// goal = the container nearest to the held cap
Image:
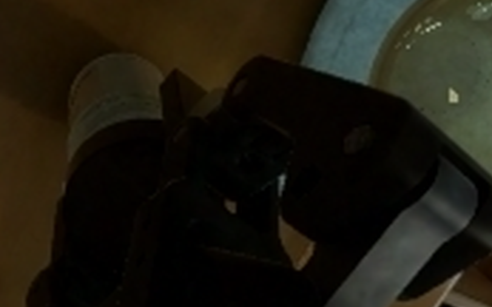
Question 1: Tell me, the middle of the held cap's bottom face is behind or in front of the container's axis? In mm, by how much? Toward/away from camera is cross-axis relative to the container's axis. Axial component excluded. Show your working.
Leading end at (143, 188), container at (137, 173)
Gap along the axis ≈ 13.6 mm
Pushed straight on, it lands at (138, 171)
Its miss has a component of 1.5 px toward the viewer
Scale that way ≈ 3.12 px/mm
Offset = 1.5 / 3.12 = 0.5 mm
=> 0.5 mm in front
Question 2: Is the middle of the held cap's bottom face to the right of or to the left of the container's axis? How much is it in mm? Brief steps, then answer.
Leading end at (143, 188), container at (137, 173)
Gap along the axis ≈ 13.6 mm
Pushed straight on, it lands at (138, 171)
Its miss has a component of 2.0 px to the right
Scale that way ≈ 3.34 px/mm
Offset = 2.0 / 3.34 = 0.6 mm
=> 0.6 mm right
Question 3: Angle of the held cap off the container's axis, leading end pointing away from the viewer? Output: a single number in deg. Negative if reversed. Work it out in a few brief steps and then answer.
If it were straight, the held cap would be seen about 22° from end-on
It's seen about 32° from end-on
Its rear end leans 32 - 22 = 10° away from the viewer, so its leading end points toward the viewer
=> -10
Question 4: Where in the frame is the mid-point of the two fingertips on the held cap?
(140, 152)
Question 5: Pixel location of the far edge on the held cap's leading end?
(159, 249)
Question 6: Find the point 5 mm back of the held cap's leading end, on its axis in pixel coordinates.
(143, 198)
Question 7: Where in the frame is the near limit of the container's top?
(122, 113)
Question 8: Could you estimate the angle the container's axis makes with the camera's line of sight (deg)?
21
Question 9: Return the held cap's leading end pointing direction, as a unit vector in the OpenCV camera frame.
[-0.04, -0.54, 0.84]
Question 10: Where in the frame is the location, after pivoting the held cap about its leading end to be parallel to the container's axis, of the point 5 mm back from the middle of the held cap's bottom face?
(144, 195)
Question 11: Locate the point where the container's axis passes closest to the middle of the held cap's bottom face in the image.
(141, 190)
